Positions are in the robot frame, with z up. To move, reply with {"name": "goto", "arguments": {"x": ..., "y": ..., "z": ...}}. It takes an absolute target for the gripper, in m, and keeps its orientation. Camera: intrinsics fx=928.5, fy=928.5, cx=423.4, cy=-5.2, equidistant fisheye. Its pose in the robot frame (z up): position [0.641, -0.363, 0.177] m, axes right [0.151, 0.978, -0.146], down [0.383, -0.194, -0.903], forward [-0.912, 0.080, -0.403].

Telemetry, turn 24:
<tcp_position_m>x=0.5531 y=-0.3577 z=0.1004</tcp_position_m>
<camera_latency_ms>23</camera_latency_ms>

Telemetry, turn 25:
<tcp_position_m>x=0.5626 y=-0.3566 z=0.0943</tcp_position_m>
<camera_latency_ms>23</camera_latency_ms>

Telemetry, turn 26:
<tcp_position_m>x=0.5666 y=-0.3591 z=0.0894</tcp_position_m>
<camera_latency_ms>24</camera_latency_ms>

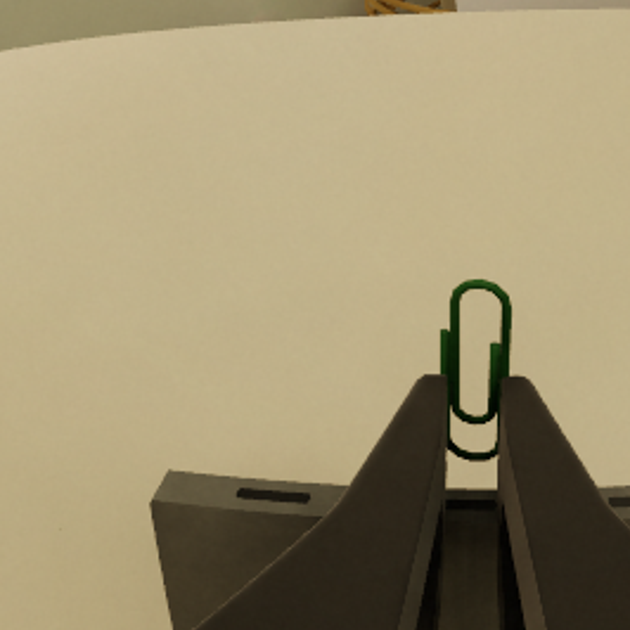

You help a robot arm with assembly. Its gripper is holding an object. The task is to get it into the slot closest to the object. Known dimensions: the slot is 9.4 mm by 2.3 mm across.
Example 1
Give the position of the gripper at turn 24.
x=0.5531 y=-0.3577 z=0.1004
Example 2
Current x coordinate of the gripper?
0.5666 m
